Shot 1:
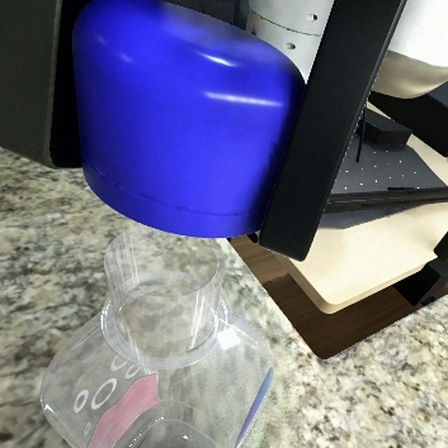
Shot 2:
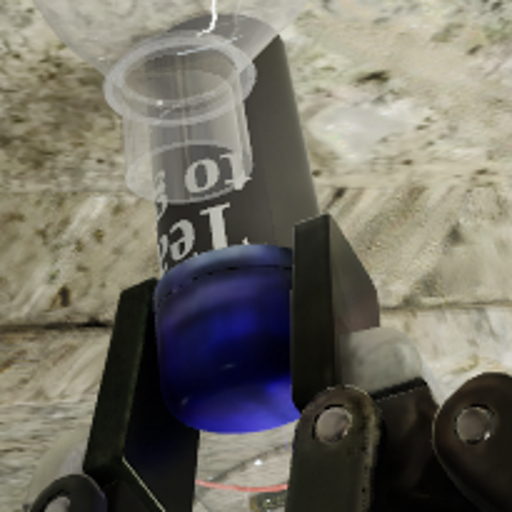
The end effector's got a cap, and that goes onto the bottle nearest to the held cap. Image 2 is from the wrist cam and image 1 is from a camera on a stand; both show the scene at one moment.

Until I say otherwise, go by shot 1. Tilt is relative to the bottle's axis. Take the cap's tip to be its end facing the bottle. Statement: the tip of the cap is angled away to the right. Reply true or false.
false

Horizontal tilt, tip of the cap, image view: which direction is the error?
Left

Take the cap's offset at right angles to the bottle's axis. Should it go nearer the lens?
No

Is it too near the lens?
Yes

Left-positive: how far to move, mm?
4.0 mm

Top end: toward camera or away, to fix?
toward

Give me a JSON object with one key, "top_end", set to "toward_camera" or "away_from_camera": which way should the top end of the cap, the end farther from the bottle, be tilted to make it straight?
{"top_end": "toward_camera"}
